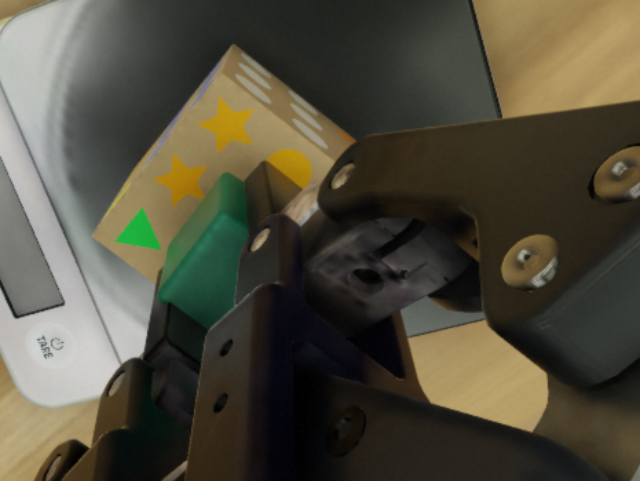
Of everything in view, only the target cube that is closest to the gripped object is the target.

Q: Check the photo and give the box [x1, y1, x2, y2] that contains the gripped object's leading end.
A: [165, 167, 313, 301]
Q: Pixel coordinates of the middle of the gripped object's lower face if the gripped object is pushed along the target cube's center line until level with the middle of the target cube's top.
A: [239, 225]
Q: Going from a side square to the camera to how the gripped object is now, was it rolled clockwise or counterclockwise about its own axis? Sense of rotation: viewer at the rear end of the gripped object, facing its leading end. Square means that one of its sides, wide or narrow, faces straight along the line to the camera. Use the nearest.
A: Clockwise
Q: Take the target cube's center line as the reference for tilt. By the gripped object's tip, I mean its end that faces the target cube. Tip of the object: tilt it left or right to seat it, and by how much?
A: Right by 3°
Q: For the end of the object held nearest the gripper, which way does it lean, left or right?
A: right
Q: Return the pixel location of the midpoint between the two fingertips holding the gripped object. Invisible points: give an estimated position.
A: [240, 241]
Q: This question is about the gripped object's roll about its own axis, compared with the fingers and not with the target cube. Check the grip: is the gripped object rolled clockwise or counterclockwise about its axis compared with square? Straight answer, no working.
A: Counterclockwise
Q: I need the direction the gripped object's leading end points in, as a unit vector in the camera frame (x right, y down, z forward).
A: [0.09, -0.31, 0.95]
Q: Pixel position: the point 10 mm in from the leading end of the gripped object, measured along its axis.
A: [238, 255]
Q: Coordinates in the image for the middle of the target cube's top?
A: [239, 225]
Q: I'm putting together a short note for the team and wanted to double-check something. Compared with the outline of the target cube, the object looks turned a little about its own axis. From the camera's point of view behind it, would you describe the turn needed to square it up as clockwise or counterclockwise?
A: Clockwise
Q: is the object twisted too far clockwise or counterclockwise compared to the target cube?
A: counterclockwise
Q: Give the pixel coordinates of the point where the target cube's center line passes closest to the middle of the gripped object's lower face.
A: [238, 236]
